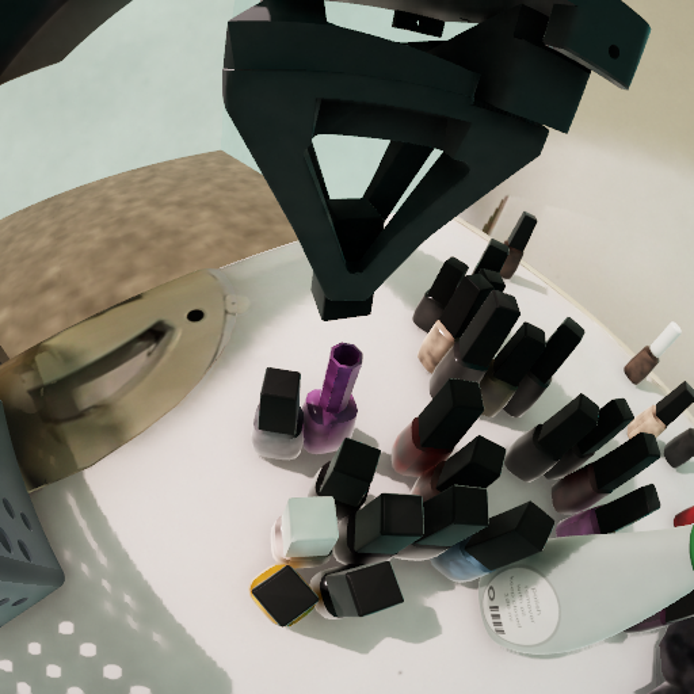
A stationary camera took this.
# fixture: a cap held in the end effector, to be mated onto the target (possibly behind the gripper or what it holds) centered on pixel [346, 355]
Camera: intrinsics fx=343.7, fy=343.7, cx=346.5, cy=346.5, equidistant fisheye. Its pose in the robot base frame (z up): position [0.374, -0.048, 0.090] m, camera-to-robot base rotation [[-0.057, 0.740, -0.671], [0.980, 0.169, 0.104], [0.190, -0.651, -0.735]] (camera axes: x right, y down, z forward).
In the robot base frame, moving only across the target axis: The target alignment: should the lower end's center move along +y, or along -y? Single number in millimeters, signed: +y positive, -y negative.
7.7
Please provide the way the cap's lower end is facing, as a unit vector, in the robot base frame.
[-0.03, 0.08, -1.00]
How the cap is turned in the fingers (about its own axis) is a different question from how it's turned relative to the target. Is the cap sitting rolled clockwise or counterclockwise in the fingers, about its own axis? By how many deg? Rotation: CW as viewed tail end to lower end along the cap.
10 deg counterclockwise
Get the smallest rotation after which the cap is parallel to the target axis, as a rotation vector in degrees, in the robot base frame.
[-4, -1, 0]
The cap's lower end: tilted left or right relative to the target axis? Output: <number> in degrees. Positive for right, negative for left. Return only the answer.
4
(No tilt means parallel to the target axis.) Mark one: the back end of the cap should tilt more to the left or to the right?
right
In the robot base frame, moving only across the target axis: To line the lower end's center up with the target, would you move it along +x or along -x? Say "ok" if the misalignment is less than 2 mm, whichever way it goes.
+x
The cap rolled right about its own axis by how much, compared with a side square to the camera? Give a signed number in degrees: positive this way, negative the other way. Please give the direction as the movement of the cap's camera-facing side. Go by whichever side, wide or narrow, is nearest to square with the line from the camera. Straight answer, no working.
22
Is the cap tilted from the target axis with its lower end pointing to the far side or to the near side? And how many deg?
2 deg to the far side
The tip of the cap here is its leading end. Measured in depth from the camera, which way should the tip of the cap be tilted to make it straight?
Toward the camera
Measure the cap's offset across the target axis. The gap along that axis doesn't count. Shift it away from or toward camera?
Toward
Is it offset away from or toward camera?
Away
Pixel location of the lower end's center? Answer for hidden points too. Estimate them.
x=340, y=300
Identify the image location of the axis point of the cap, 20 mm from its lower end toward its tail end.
x=345, y=258
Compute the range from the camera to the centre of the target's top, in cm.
14.8 cm
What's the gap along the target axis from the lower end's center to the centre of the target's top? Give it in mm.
24.8 mm
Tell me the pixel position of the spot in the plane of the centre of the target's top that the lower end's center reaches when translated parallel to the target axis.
x=330, y=342
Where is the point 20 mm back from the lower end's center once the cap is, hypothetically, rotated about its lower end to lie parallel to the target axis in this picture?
x=350, y=258
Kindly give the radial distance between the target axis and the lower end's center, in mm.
9.5
